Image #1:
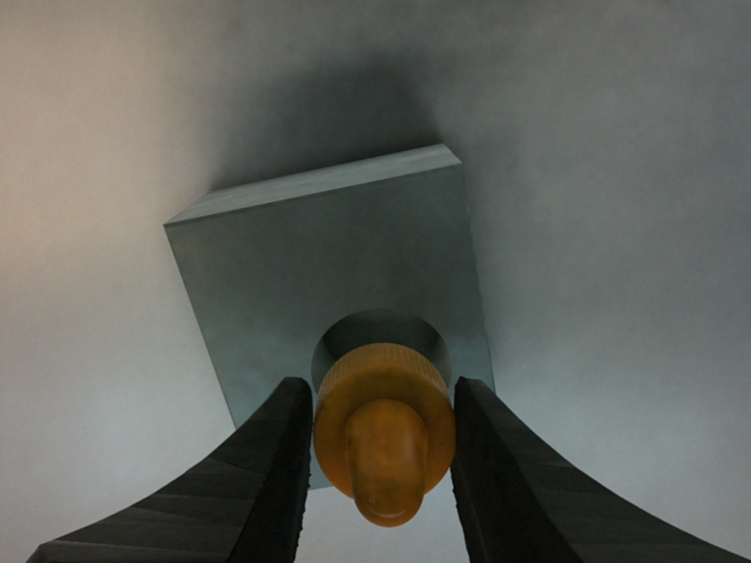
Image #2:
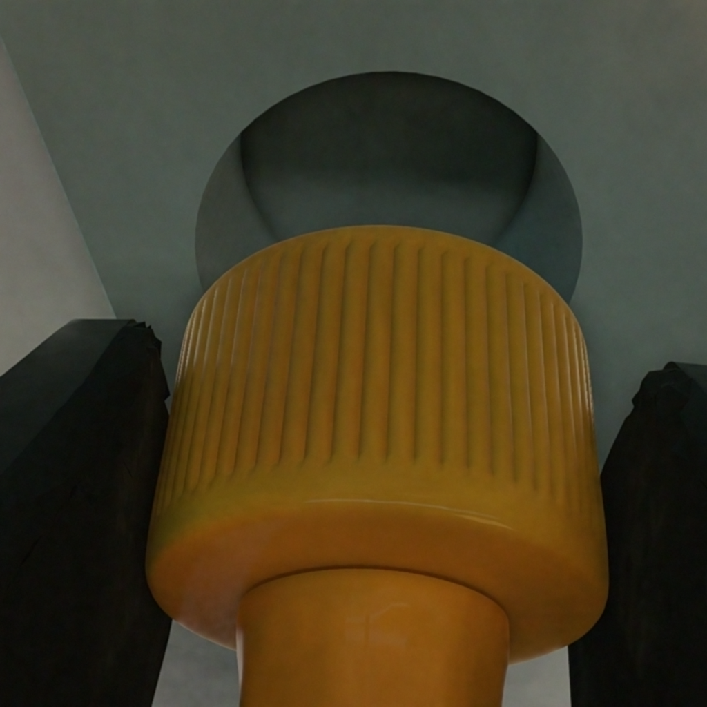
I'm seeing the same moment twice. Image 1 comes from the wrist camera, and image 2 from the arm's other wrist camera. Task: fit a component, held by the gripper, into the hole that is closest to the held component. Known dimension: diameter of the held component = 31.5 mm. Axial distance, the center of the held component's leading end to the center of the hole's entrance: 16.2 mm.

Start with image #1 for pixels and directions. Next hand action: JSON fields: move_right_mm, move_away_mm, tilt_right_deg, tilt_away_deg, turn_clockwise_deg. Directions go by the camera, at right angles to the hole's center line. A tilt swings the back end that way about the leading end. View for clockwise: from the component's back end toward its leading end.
{"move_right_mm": -0.2, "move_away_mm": 0.0, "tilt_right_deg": -1, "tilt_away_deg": 15, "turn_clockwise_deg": 0}
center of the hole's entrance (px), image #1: (381, 372)
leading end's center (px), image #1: (383, 407)
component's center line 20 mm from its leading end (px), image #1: (385, 439)
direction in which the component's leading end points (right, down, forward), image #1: [-0.01, -0.10, 1.00]
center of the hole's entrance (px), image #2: (386, 267)
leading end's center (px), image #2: (382, 368)
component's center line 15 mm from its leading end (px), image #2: (375, 542)
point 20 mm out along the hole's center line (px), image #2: (385, 398)
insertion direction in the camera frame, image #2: [0.04, -0.59, 0.81]
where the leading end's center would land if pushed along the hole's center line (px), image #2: (384, 267)
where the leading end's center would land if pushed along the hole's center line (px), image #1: (382, 372)
